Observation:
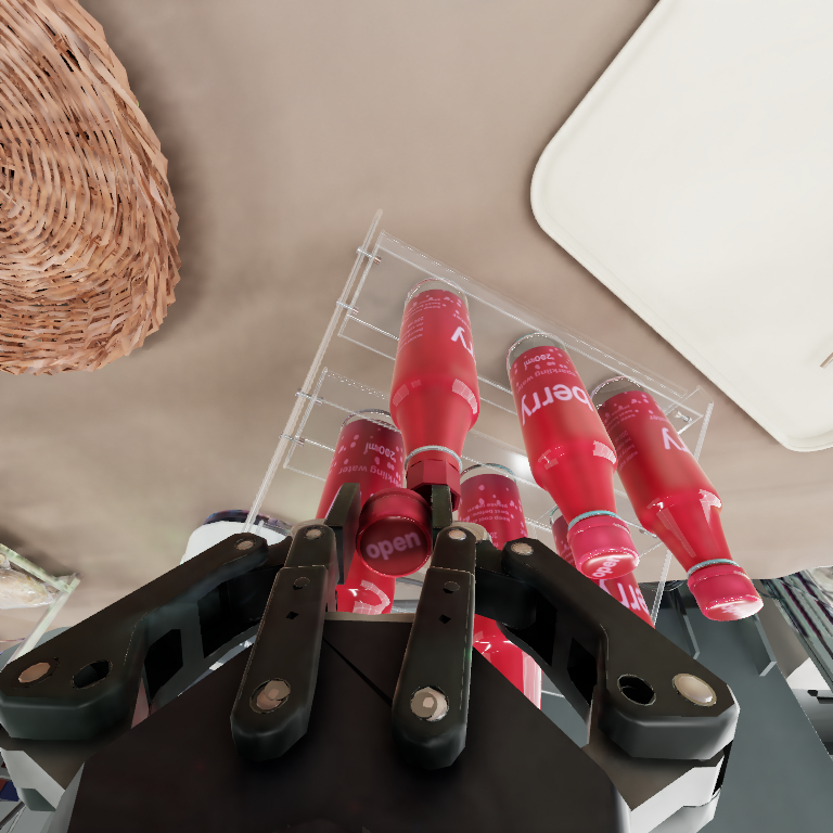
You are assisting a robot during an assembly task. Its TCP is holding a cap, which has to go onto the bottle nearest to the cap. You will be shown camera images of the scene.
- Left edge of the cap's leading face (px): (359, 518)
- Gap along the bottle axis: 0.0099 m
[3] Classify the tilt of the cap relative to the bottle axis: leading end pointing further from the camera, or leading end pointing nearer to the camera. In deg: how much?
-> 23° further
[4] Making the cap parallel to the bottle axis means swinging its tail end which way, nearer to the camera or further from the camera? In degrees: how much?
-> 23° further
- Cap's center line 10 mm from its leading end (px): (395, 534)
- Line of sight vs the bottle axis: 52°
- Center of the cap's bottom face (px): (396, 520)
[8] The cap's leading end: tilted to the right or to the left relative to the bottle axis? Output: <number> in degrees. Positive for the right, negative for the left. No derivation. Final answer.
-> -1
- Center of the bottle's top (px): (432, 500)
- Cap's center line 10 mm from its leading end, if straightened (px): (394, 542)
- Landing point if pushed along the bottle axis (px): (398, 500)
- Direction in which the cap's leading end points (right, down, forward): [0.01, -0.30, 0.95]
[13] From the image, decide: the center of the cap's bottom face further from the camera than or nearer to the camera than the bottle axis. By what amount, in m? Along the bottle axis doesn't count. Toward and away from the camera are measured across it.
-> 0.0011 m further
